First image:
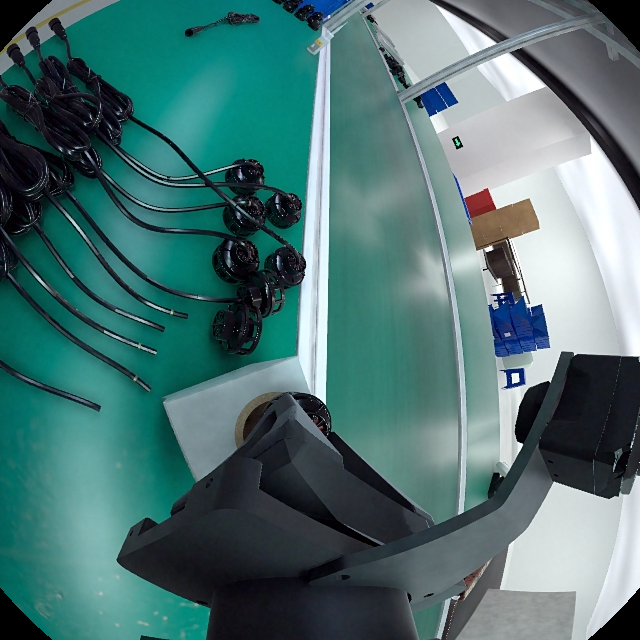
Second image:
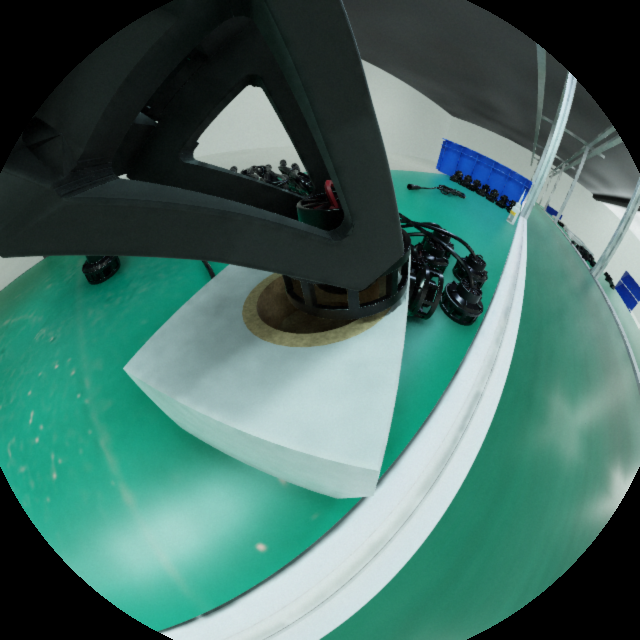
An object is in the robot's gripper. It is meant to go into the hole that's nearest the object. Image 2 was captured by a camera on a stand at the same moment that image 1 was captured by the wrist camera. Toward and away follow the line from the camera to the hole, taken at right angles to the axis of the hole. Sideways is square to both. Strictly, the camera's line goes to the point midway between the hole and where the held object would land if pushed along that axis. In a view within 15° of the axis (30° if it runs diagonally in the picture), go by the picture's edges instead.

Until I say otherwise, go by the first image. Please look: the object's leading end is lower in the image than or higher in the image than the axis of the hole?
higher
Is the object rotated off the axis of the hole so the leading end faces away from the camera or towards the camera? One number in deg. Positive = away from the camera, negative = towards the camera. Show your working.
Leading end at [291, 423]
10 mm back along its center line: [297, 426]
If it were straight, that would be at [297, 426]
The difference has a component of 0.9 px away from the camera
At about 1.66 px/mm, that's 0.9 / 1.66 = 0.5 mm
Its tail end leans asin(0.5 / 10) = 3° that way, so its leading end points towards the camera
So: -3
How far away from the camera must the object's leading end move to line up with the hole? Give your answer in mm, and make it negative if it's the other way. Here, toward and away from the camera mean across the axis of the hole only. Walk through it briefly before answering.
The first image: leading end at [291, 423], hole at [276, 433]
The second image: leading end at [346, 279], hole at [316, 291]
Let g be the gap along the axis, d the offset away from the first image's camera, and s the offset downward in the first image
s ≈ -9.3 mm
In the first image it looks 3.9 mm out along the axis: 0.35 g + 0.93 d + 0.07 s = 3.9
In the second image it looks 2.0 mm out along the axis: 0.85 g - 0.51 d - 0.13 s = 2.0
Solving: g = 3.2 mm, d = 3.7 mm
So: -3.7
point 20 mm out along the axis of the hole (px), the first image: [288, 440]
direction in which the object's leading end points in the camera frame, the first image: [-0.47, 0.14, 0.87]
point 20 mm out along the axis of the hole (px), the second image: [305, 233]
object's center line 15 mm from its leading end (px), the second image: [341, 235]
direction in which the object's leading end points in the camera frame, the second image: [0.15, 0.74, 0.66]
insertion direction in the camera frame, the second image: [0.15, 0.77, 0.62]
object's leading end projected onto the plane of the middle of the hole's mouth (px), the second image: [347, 287]
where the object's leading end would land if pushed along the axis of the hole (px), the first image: [289, 422]
